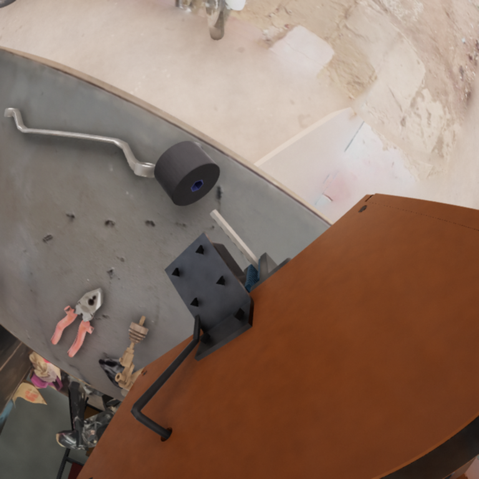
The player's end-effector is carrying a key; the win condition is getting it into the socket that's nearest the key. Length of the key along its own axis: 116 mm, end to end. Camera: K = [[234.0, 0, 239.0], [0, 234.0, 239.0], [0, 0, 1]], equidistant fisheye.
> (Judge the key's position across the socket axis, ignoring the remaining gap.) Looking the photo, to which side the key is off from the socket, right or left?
Left
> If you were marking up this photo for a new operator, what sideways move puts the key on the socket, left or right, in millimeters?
Right, 4.3 mm
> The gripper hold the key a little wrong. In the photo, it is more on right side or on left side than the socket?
Left side
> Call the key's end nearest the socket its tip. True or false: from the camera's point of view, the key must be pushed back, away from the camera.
False
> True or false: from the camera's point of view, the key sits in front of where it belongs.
False
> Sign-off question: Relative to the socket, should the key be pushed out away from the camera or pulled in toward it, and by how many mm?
In toward the camera, 3.4 mm
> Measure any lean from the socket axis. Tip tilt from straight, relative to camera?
9.0° toward the camera.
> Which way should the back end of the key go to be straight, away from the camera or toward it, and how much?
Toward the camera, 9.0 degrees.
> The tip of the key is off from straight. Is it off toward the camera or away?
toward
